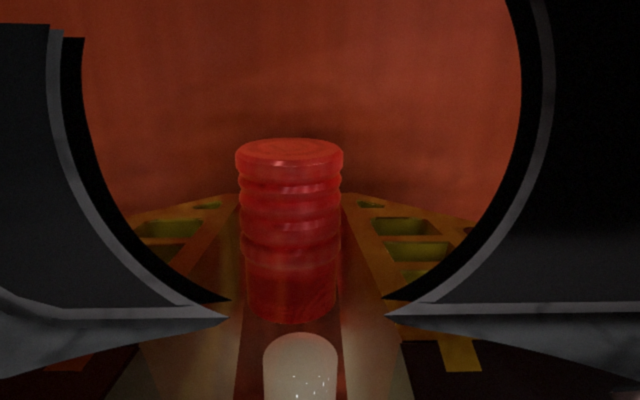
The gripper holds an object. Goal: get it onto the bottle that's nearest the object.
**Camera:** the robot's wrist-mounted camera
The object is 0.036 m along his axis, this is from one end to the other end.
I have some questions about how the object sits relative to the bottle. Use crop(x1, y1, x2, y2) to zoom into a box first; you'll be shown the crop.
crop(160, 30, 530, 400)
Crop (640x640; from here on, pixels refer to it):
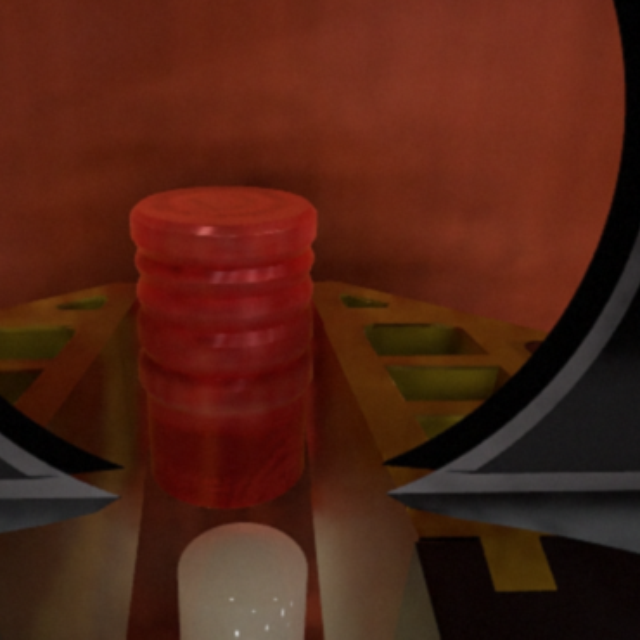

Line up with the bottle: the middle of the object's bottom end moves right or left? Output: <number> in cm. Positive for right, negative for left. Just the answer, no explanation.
+0.20

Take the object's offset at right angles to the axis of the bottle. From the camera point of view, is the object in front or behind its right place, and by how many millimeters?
Behind, 2.8 mm

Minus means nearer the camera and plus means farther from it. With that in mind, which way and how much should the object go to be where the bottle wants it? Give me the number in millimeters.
-2.8 mm

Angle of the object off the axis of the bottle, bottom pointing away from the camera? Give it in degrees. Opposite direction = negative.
-4

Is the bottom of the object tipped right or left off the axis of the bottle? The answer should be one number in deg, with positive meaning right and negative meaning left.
+1
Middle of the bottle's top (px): [242, 566]
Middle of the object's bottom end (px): [228, 465]
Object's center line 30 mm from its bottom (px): [225, 255]
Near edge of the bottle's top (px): [243, 619]
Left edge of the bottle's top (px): [177, 567]
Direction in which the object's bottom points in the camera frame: [-0.01, 0.94, 0.34]
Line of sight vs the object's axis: 57°
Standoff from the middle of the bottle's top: 1.55 cm
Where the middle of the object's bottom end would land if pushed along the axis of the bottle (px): [228, 552]
